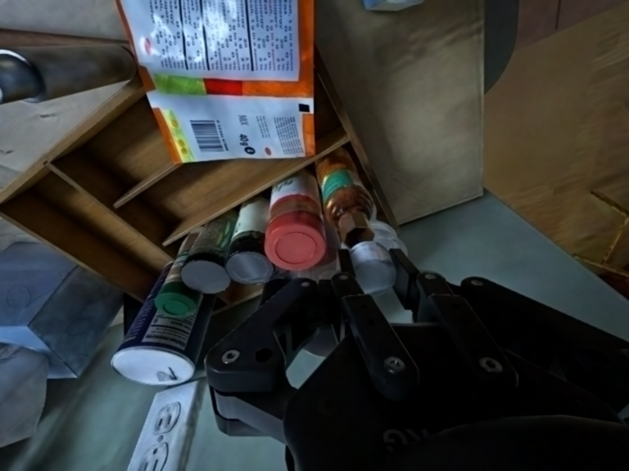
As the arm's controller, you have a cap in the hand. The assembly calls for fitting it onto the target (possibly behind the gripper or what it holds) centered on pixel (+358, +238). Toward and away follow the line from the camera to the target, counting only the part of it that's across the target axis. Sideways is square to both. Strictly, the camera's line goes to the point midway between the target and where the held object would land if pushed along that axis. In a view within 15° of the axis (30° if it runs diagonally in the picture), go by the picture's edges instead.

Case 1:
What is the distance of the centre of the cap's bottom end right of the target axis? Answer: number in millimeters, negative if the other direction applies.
+1.0
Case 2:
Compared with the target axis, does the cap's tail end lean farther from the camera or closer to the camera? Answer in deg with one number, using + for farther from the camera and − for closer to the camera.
-12
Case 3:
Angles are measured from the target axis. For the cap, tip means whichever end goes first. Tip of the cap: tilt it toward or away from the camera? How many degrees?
Toward, 12°
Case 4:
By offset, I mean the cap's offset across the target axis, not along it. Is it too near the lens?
Yes
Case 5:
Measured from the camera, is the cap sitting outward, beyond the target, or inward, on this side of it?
Inward
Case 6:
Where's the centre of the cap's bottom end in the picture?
(367, 260)
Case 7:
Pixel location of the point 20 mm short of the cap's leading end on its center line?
(373, 278)
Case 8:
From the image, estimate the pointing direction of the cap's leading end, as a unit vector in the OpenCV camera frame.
[0.01, -0.43, 0.90]
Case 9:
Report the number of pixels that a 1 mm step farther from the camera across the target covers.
1.0
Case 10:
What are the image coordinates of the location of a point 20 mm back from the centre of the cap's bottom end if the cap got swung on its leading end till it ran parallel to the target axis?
(375, 283)
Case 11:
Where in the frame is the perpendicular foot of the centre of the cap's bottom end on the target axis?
(366, 263)
